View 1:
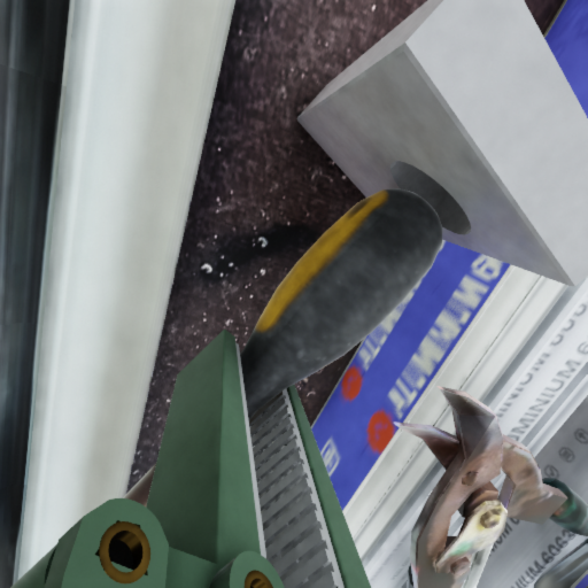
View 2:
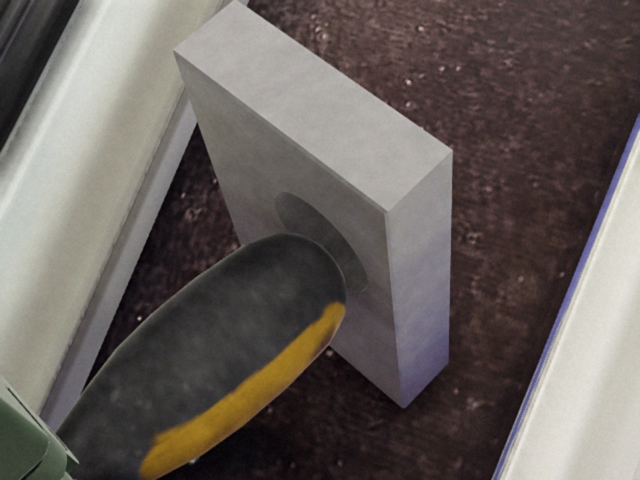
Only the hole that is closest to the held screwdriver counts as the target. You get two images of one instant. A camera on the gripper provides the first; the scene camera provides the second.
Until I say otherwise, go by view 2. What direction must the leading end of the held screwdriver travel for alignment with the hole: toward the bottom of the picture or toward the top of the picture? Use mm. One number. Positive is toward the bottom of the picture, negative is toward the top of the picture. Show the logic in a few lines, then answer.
Leading end at (327, 260), hole at (320, 242)
Gap along the axis ≈ 0.7 mm
Pushed straight in, it lands at (329, 258)
Its miss has a component of 17.6 px toward the bottom of the picture
Scale that way ≈ 4.27 px/mm
Offset = 17.6 / 4.27 = 4.1 mm
Answer: -4.1

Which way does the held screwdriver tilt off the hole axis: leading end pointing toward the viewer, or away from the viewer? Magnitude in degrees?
4° away

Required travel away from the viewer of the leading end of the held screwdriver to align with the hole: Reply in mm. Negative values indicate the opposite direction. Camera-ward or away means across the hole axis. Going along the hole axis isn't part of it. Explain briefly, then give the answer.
View 2: leading end at (327, 260), hole at (320, 242)
View 1: leading end at (422, 204), hole at (428, 199)
Let g be the gap along the axis, d the offset away from view 2's camera, and s the offset downward in view 2
s ≈ 4.1 mm
In view 2 it looks 1.7 mm out along the axis: 0.96 g + 0.29 d = 1.7
In view 1 it looks 0.0 mm across the axis (right is positive): -0.76 d + 0.65 s = 0.0
Solving: g = 0.7 mm, d = 3.5 mm
Answer: -3.5

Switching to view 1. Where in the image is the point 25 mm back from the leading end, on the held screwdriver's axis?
(367, 262)

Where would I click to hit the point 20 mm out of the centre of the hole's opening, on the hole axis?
(379, 247)

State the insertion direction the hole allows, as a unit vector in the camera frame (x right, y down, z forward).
[0.69, -0.71, -0.14]

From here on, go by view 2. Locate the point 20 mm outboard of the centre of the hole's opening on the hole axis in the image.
(258, 300)

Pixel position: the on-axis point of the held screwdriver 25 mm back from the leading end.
(248, 327)

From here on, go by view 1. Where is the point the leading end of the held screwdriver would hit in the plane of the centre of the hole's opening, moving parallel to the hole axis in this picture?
(424, 202)
